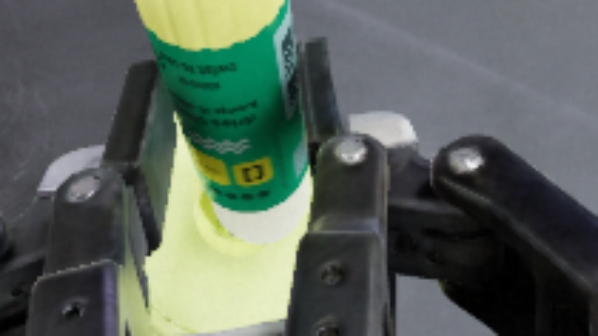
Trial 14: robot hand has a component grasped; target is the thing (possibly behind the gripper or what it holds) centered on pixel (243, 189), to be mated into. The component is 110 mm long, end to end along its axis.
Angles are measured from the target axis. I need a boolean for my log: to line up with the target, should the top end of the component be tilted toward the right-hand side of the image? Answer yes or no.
yes
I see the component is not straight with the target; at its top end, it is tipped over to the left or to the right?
It is tipped to the left.
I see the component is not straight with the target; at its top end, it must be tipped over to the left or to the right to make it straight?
It must be tipped to the right.
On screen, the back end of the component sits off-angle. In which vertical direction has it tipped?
Up
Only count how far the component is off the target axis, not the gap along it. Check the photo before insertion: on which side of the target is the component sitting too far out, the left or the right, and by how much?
The right, 5.4 mm
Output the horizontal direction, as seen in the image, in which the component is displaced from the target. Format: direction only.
right
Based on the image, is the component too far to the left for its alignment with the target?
No
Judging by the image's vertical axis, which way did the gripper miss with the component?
Down
